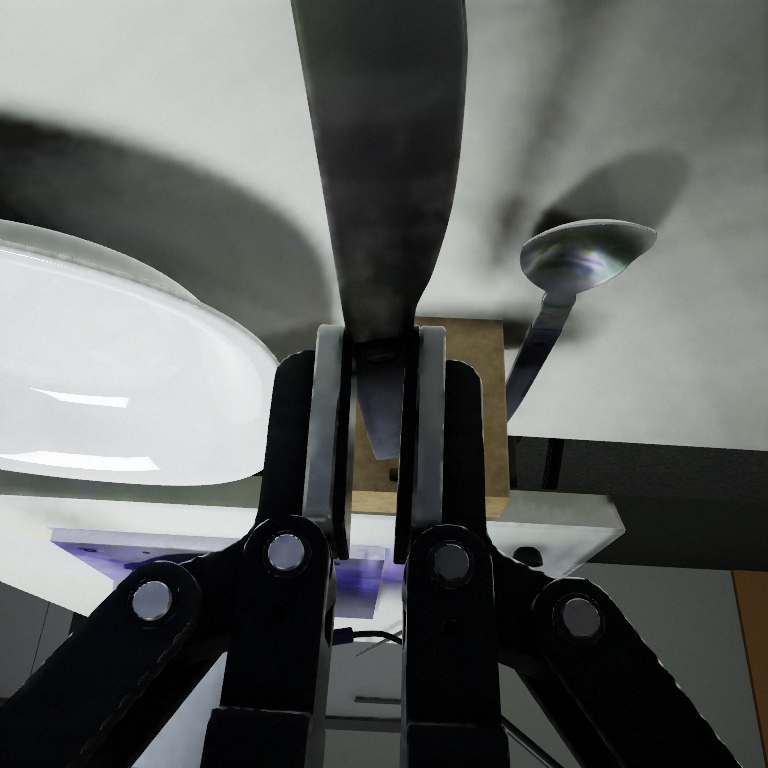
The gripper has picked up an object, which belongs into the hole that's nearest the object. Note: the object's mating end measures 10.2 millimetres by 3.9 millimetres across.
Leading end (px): (388, 454)
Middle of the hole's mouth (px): (405, 475)
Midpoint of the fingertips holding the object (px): (381, 353)
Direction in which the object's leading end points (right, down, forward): [0.02, 0.28, 0.96]
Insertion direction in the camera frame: [-0.01, 0.45, 0.89]
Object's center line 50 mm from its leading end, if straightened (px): (392, 389)
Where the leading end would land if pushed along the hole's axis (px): (387, 472)
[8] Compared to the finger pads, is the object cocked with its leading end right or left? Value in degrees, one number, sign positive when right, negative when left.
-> 1
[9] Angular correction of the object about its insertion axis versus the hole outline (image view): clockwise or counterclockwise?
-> clockwise
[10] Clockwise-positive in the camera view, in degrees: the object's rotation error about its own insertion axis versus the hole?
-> -12°
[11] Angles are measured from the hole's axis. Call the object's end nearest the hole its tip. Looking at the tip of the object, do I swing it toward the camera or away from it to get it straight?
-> Toward
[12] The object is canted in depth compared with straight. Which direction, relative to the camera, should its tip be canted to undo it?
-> Toward the camera
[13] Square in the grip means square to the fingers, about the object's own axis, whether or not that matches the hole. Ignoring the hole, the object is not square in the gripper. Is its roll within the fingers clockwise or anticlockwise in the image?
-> Anticlockwise
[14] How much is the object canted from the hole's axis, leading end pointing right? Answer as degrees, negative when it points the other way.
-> 1
